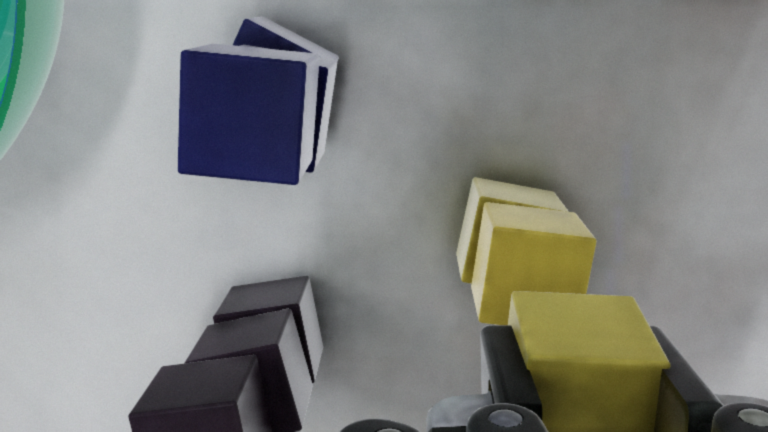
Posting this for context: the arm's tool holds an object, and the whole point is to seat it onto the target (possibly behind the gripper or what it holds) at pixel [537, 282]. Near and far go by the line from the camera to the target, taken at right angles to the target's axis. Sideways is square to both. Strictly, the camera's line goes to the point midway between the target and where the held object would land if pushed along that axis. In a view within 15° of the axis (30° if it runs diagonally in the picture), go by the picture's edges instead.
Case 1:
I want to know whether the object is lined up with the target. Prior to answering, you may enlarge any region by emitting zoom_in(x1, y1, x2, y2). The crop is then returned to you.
zoom_in(330, 80, 660, 410)
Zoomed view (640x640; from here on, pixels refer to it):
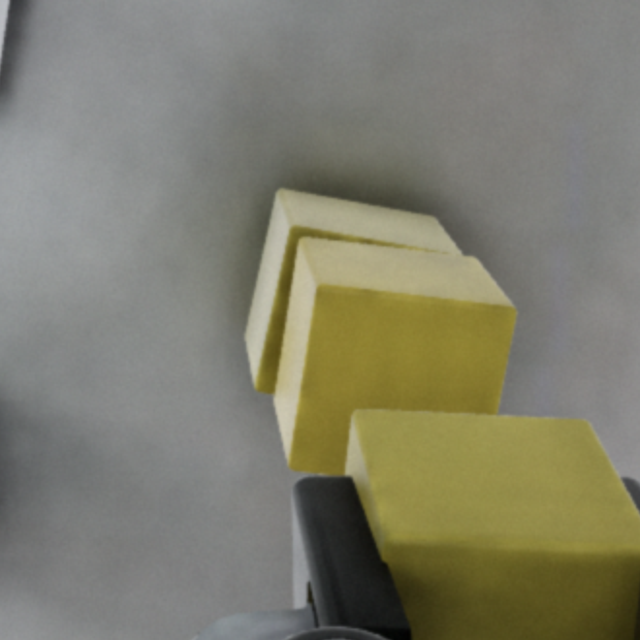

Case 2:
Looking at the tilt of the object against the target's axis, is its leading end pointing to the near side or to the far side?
Near side

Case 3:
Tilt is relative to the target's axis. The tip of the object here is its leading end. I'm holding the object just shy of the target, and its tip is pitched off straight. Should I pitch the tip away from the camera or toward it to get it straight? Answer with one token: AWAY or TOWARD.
AWAY

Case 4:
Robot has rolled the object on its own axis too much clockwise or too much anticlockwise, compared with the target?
anticlockwise

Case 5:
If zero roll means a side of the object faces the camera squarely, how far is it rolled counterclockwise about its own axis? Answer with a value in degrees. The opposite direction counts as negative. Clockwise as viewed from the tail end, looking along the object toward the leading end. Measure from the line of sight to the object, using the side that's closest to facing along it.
-23

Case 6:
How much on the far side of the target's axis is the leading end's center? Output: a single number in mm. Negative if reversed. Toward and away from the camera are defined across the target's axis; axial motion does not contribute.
+4.3

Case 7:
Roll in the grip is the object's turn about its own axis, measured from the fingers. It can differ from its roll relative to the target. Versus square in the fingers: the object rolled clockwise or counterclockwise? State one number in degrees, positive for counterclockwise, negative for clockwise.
-3

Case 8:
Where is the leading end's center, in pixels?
(455, 513)

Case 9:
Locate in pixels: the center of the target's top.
(401, 391)

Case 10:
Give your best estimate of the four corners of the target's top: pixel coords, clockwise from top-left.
(316, 283), (520, 307), (483, 496), (286, 473)

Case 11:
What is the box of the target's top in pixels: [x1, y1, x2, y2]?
[286, 283, 520, 496]

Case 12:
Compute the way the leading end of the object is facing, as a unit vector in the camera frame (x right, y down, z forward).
[0.02, -0.39, 0.92]

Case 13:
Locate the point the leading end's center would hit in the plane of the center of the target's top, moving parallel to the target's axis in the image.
(413, 421)

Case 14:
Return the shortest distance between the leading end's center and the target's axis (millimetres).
4.3
